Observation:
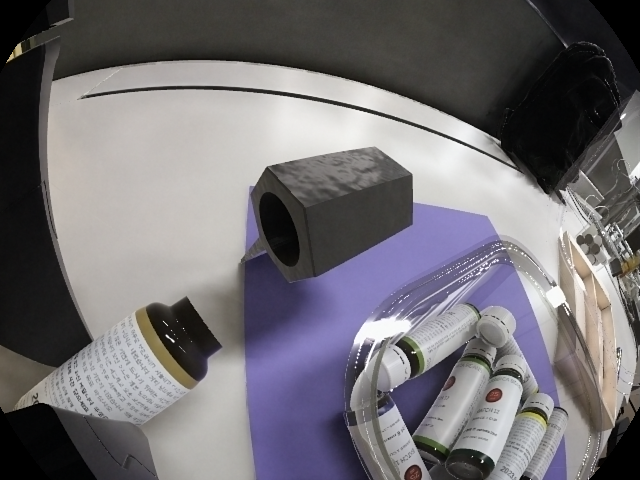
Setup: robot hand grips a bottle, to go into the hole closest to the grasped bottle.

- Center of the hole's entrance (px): (277, 230)
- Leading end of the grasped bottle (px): (204, 321)
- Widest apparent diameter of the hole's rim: 79 px
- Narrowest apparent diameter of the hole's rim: 31 px
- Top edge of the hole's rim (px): (262, 194)
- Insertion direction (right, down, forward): [0.78, -0.34, 0.52]
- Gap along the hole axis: 0.0325 m
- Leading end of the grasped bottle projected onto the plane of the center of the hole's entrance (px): (306, 272)
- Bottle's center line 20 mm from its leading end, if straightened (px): (137, 351)
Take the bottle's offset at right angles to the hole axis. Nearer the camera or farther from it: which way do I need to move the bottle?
Farther from it.
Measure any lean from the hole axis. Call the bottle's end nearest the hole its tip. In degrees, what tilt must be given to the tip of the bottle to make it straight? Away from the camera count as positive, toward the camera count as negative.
-2°
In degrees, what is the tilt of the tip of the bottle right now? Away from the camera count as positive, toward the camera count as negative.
+2°
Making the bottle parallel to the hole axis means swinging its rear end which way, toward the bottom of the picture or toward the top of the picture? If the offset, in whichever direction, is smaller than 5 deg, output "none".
Up
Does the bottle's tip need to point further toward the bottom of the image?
Yes
